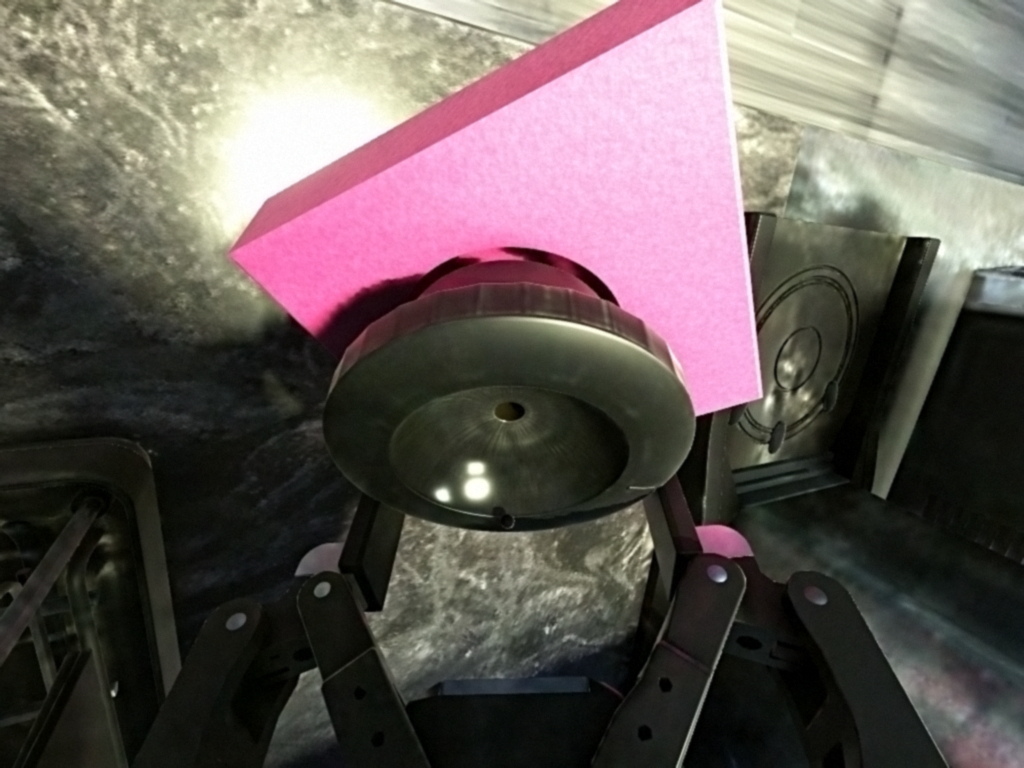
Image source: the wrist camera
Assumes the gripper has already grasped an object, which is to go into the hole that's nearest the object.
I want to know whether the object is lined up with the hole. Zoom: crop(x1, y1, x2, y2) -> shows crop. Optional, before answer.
crop(370, 180, 770, 580)
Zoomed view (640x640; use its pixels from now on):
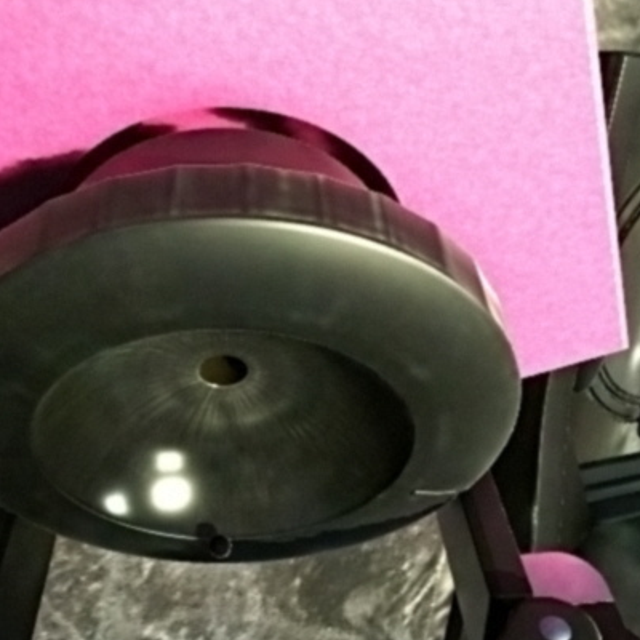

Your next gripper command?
Shift the object 1 mm to the left and 3 mm further from the camera. Then guide it straight in.

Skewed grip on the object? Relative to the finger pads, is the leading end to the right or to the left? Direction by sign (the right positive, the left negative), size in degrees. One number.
0

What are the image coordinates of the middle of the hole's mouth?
[220, 274]

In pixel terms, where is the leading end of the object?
[222, 268]

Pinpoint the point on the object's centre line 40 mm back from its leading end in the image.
[223, 443]

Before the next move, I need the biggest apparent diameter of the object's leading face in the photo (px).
335 px

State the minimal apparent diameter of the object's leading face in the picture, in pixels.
246 px

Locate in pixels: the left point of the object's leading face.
[57, 271]

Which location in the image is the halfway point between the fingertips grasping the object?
[239, 439]

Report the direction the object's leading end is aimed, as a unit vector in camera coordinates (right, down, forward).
[-0.01, -0.75, 0.67]

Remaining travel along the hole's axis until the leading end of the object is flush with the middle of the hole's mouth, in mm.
1 mm

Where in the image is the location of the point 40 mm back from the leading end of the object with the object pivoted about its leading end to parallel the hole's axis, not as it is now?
[229, 440]

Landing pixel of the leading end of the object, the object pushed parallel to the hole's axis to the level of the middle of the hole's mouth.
[222, 263]

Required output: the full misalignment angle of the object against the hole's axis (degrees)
2°
